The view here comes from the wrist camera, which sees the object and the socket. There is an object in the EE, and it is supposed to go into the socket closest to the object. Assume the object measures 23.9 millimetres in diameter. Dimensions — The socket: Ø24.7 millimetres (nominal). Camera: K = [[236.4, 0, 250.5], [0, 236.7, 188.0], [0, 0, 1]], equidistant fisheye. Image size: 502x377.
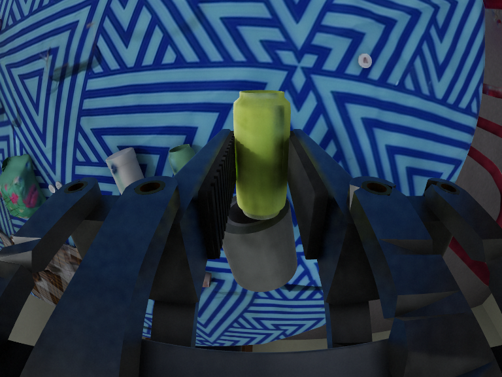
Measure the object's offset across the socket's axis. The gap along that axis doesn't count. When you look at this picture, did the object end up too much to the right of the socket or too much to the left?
right
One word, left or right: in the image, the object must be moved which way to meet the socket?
left
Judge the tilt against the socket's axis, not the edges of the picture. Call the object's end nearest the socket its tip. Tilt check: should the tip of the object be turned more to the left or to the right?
right
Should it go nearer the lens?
No
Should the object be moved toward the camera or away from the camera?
away from the camera
